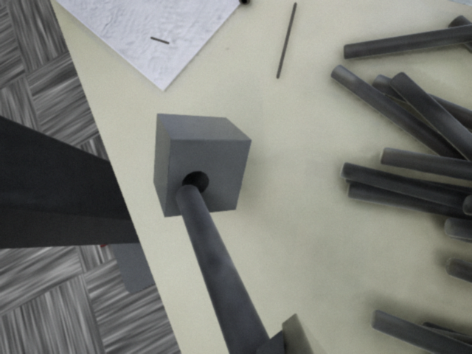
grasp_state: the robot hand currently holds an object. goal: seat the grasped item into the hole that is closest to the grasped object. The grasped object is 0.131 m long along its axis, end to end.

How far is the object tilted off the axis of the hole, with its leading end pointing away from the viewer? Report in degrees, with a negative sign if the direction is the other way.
0.8
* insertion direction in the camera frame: [-0.40, -0.50, 0.77]
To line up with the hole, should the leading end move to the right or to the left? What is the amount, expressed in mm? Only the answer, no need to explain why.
right, 6 mm
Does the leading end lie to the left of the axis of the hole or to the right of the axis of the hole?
left
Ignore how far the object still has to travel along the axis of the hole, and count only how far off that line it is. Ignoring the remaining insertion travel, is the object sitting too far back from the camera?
Yes.
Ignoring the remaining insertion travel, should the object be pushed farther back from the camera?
No.
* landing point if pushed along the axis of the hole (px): [186, 191]
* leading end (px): [186, 193]
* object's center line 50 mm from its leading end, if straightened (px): [226, 276]
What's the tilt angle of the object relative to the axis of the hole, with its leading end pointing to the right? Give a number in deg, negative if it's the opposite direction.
1.8
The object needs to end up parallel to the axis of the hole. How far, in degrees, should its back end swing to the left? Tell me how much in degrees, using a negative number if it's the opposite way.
-1.8
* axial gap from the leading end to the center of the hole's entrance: 1 mm
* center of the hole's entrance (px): [195, 183]
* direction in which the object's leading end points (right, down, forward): [-0.37, -0.50, 0.78]
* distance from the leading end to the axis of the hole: 6 mm
